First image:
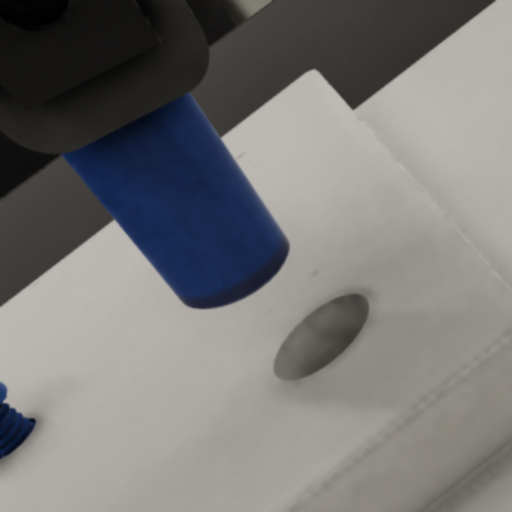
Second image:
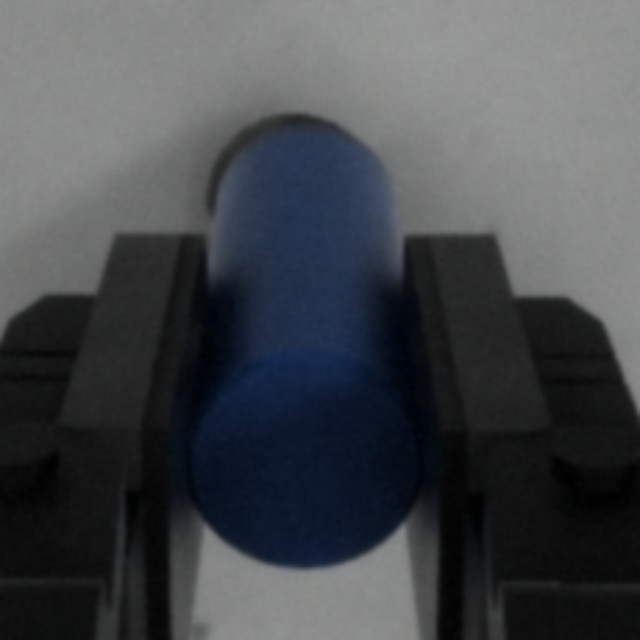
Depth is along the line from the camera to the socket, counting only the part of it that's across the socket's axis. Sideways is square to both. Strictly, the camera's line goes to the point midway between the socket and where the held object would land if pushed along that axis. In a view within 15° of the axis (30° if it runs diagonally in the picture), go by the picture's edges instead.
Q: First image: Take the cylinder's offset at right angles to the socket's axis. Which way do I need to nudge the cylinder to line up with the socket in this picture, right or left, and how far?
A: Right, 1.9 mm
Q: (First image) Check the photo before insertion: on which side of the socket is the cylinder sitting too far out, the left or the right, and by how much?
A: The left, 1.9 mm
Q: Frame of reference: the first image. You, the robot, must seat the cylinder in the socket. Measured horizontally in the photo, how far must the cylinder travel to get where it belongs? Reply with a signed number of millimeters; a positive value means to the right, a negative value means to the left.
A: +1.9 mm
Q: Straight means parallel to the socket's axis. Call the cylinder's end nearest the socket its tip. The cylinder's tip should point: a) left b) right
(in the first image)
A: b
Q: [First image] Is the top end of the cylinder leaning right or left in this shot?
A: Right.
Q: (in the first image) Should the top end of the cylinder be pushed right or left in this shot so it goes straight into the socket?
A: Left.
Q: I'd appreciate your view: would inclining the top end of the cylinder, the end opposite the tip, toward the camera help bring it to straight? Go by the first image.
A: No
